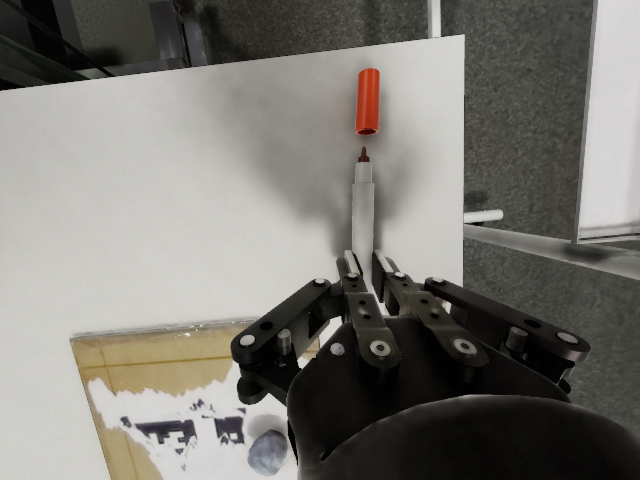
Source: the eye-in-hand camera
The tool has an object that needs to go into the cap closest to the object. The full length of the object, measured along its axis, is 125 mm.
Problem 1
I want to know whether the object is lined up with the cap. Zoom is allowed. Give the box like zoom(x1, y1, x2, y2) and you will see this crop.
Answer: zoom(300, 100, 400, 200)
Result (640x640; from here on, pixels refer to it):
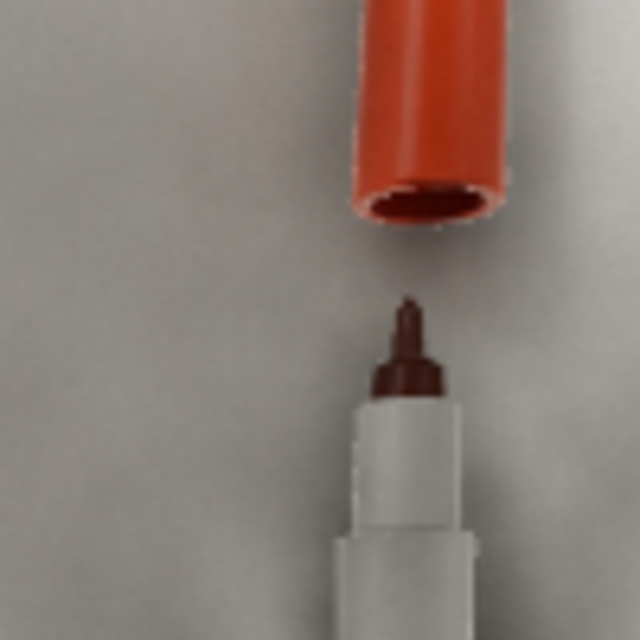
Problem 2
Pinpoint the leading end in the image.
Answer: (409, 292)
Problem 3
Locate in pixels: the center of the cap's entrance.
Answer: (427, 205)
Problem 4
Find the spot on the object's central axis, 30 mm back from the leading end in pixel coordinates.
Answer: (405, 572)
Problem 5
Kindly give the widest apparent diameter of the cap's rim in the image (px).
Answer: 114 px
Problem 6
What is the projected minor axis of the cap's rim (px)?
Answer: 33 px
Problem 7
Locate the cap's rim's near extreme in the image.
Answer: (428, 188)
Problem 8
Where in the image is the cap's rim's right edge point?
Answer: (484, 202)
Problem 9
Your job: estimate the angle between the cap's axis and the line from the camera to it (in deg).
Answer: 74°
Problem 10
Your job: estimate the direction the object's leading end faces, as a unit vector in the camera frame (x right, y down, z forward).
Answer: [-0.01, -0.99, -0.12]
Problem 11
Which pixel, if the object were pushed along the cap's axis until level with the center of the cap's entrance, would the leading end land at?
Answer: (412, 206)
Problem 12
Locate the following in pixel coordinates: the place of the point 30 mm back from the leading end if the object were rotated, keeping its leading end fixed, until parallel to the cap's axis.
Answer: (399, 573)
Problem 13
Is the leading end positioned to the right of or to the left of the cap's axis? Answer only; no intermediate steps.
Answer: Left
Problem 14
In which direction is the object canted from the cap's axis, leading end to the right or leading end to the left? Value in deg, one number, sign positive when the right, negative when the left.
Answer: -1
